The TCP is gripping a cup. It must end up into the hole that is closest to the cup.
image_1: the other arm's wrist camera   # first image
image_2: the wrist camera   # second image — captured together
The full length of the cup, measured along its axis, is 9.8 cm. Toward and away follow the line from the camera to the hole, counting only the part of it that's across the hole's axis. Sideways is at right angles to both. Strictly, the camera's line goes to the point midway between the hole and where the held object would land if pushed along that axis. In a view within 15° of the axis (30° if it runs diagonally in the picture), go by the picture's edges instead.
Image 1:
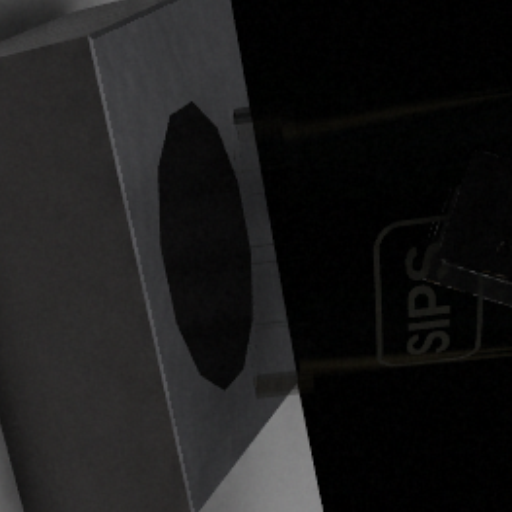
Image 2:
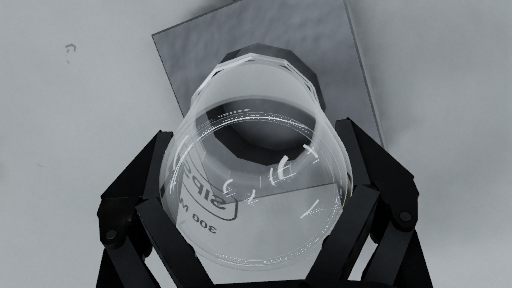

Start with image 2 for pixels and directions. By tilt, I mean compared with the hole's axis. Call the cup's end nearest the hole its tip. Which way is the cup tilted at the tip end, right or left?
Left

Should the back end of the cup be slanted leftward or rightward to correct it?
It should be slanted leftward.

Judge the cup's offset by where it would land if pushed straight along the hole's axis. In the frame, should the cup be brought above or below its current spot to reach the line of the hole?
Above

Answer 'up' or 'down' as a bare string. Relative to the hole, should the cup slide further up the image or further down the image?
up

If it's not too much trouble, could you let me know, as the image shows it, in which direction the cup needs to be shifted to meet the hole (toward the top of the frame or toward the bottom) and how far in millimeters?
Toward the top of the frame, 4.0 mm

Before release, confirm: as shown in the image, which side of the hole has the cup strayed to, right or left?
Left
